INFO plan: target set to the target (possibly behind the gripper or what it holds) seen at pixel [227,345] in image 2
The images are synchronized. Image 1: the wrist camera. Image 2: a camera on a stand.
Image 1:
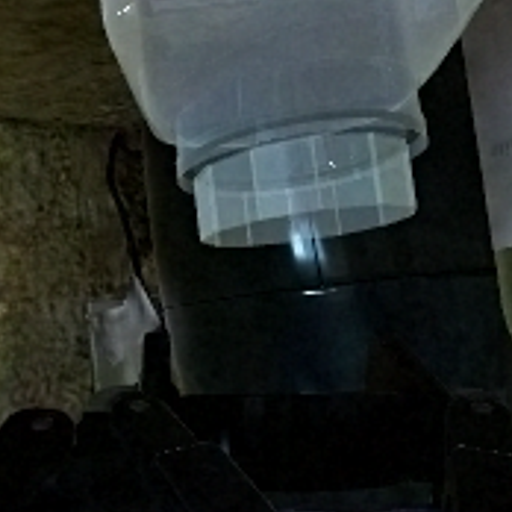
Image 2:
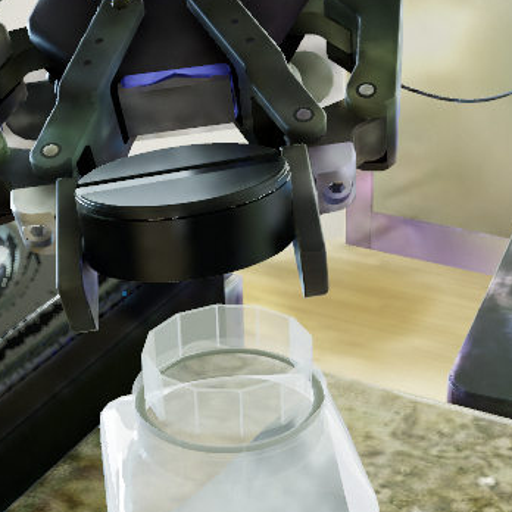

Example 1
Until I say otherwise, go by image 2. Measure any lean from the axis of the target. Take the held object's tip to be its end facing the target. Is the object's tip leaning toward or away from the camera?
It's leaning toward the camera.

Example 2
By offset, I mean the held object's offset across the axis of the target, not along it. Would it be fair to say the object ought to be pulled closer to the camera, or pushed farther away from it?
pushed

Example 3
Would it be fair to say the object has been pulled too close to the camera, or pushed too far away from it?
pulled

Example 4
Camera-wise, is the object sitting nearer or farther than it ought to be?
nearer

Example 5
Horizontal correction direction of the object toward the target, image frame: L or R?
R

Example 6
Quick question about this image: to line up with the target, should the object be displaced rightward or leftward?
It should be displaced rightward.

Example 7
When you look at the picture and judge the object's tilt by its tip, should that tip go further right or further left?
The tip should go further left.

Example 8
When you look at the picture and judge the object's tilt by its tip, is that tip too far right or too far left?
The tip is too far right.
